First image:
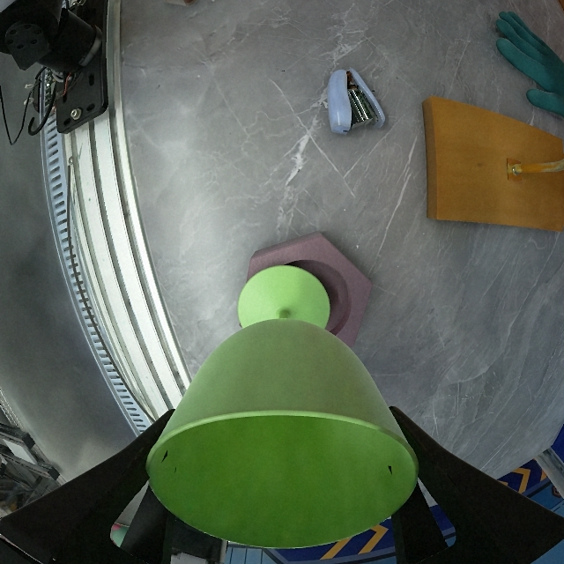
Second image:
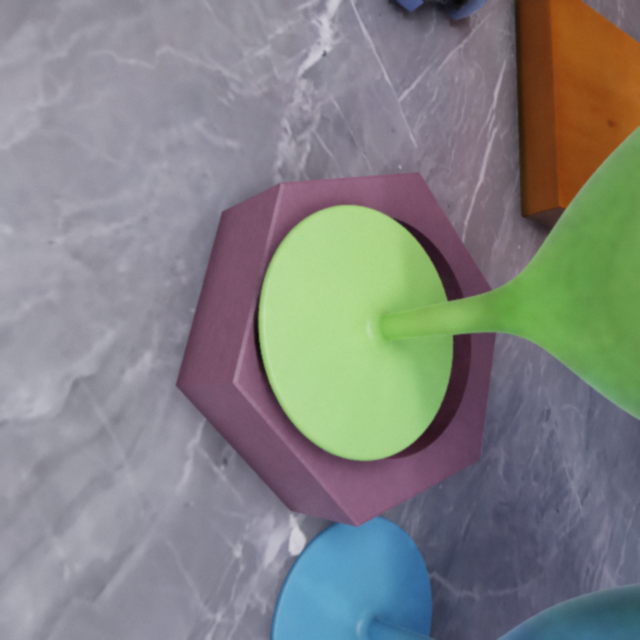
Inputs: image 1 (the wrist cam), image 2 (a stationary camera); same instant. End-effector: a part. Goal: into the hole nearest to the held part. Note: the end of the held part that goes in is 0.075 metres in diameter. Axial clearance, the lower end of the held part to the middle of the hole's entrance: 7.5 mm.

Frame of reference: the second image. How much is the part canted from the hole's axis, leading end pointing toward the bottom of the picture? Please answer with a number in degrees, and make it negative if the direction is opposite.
0
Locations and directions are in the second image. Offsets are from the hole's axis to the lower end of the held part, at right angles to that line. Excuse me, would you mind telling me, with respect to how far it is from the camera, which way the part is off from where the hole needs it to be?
Too near the camera
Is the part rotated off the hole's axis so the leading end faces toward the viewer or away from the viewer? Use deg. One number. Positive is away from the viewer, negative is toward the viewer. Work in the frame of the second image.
-1
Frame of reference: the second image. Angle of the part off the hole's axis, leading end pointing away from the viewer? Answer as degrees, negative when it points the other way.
-1
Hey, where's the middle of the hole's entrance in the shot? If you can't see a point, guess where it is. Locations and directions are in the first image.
[305, 305]
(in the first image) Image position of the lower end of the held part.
[283, 310]
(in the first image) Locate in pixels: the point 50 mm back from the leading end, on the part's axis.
[283, 338]
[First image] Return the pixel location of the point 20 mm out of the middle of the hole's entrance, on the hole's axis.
[307, 315]
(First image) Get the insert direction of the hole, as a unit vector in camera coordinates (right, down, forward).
[0.02, -0.27, 0.96]
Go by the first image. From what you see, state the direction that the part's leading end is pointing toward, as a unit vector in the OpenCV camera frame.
[0.01, -0.26, 0.96]
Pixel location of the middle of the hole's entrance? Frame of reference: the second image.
[392, 335]
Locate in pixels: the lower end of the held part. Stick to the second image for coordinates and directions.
[365, 330]
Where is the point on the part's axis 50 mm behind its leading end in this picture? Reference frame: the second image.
[508, 309]
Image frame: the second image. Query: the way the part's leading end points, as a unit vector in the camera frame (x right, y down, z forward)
[-0.61, 0.11, 0.78]
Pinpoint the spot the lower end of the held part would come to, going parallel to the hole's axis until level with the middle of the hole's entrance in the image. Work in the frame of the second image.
[348, 332]
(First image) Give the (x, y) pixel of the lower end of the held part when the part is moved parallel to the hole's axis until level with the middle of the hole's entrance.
[283, 307]
